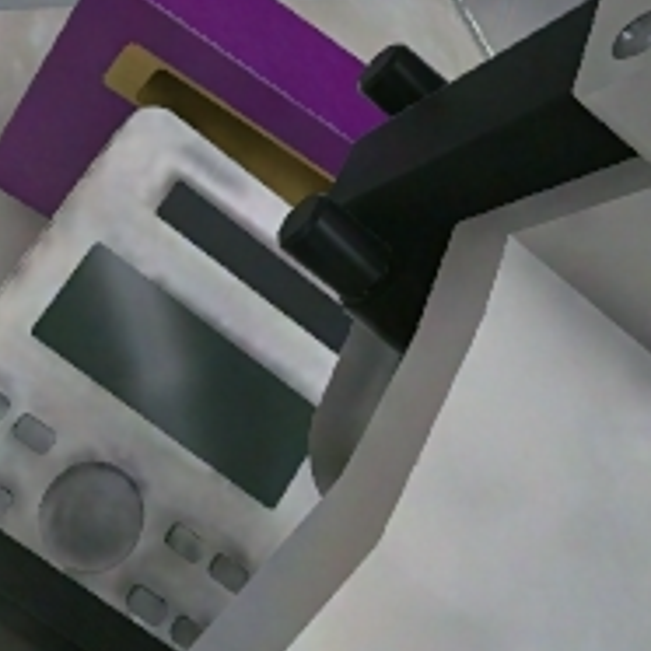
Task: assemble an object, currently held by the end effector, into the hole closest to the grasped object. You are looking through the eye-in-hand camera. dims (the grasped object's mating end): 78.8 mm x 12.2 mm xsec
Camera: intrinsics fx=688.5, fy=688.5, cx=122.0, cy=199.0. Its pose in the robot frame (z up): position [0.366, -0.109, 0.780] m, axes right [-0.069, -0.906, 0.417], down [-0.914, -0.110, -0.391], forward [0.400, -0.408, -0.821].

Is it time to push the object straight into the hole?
Not yet. Tilt the object's rear end 16° right and 18° closer to the camera, pivoting on its leading end. Then guide it straight in.
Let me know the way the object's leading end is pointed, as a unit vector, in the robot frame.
[0.76, -0.52, 0.38]
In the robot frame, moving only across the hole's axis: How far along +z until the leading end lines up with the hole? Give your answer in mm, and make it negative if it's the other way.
0.3
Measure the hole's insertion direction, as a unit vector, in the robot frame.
[0.88, -0.47, 0.00]
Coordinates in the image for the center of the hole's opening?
(294, 181)
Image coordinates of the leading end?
(285, 211)
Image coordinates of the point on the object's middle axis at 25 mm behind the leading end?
(221, 305)
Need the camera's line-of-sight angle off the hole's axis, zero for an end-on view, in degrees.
50
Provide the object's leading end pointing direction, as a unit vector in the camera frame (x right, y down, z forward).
[0.58, -0.79, 0.20]
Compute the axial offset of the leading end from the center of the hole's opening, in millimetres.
8.4
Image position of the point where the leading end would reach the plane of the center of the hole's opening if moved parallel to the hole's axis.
(294, 182)
